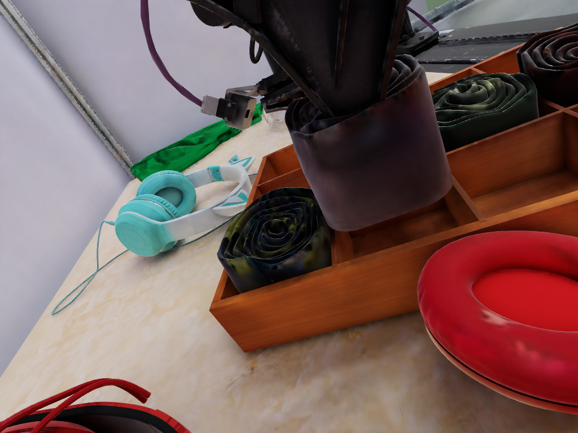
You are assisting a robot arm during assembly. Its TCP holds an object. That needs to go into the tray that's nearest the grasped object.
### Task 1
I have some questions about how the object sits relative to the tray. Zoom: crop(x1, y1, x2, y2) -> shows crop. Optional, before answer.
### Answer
crop(280, 40, 560, 320)
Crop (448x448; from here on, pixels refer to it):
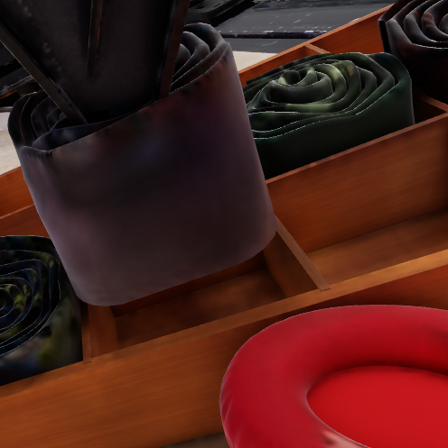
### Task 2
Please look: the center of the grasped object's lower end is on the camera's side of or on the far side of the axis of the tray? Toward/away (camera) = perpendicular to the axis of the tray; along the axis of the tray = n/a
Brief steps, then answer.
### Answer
Bottom at x=162, y=237, tray at x=177, y=266
Gap along the axis ≈ 11.1 mm
Pushed straight in, it lands at x=170, y=257
Its miss has a component of 10.2 px away from the camera
Scale that way ≈ 1.26 px/mm
Offset = 10.2 / 1.26 = 8.1 mm
Answer: far side
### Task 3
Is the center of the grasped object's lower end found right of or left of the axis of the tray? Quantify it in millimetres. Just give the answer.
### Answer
1.2 mm left
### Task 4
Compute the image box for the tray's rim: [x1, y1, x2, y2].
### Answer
[83, 191, 318, 358]
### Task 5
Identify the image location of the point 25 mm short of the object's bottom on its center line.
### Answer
x=143, y=187
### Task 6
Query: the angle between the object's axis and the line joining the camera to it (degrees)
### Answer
61
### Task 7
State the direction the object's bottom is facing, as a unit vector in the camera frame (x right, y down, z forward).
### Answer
[0.45, 0.77, 0.45]
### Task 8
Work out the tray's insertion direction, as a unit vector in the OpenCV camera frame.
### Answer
[0.43, 0.77, 0.46]
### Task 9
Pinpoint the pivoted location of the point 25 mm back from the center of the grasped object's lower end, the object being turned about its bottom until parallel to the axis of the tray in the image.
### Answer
x=143, y=186
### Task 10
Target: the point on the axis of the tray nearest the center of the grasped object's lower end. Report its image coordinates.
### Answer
x=169, y=245
